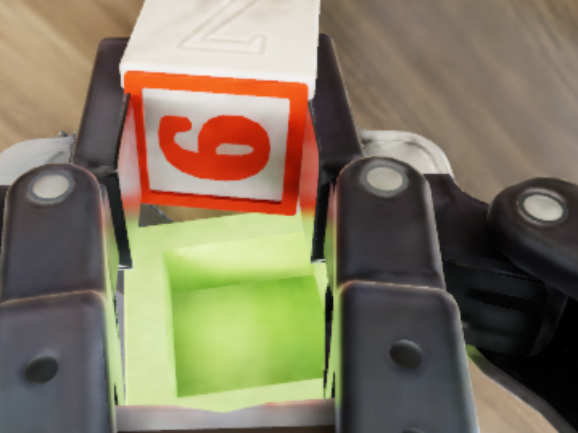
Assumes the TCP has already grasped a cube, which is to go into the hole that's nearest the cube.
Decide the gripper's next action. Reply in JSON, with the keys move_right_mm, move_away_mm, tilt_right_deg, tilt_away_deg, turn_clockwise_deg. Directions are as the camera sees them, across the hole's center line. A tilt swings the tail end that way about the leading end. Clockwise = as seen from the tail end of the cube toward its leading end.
{"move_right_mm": 1.8, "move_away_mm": -21.7, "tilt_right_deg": -4, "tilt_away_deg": -4, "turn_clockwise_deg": -13}
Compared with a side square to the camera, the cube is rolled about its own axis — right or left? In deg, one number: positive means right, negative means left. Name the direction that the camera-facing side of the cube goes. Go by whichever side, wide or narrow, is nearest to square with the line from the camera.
-7
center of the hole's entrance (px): (248,307)
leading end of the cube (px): (225,155)
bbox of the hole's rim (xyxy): [161, 229, 351, 399]
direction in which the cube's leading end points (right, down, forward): [0.00, 0.78, 0.63]
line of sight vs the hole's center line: 32°
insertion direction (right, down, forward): [0.06, 0.73, 0.68]
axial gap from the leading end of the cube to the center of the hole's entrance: 19 mm
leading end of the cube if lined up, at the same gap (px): (243,247)
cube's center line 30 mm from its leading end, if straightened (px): (212,29)
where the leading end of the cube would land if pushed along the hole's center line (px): (231,216)
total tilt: 6°
